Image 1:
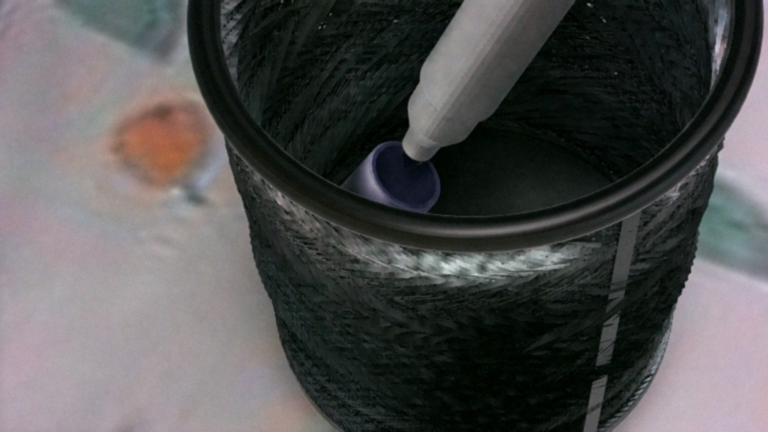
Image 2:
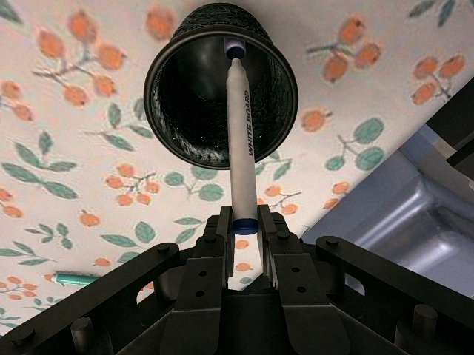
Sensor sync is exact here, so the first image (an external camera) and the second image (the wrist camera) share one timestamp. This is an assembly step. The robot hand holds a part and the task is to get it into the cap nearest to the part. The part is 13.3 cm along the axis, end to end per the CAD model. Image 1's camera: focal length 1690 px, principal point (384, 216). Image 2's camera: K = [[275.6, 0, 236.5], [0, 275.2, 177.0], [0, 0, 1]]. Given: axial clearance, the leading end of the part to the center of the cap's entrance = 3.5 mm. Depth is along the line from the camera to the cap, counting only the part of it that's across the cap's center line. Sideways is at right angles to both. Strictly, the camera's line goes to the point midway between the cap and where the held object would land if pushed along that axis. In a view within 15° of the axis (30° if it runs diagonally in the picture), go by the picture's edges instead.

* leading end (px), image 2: (235, 56)

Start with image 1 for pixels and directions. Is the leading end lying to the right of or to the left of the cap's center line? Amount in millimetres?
left, 1.4 mm

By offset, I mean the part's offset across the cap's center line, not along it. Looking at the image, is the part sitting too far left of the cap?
Yes

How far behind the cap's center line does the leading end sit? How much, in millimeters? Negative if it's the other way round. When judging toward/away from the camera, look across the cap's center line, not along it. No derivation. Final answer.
-1.2
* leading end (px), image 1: (406, 163)
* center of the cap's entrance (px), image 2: (235, 54)

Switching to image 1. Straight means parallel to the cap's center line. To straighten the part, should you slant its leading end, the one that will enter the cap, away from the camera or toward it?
toward
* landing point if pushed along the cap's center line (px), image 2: (235, 52)
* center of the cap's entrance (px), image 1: (405, 175)
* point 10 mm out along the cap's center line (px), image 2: (236, 65)
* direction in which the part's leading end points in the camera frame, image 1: [-0.35, 0.50, 0.79]
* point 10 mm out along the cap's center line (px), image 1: (432, 148)
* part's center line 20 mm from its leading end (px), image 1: (446, 106)

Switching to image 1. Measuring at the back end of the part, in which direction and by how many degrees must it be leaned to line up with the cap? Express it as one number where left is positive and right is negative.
-6°

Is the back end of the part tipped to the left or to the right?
left
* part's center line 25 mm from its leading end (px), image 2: (237, 81)
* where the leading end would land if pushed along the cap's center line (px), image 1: (397, 173)
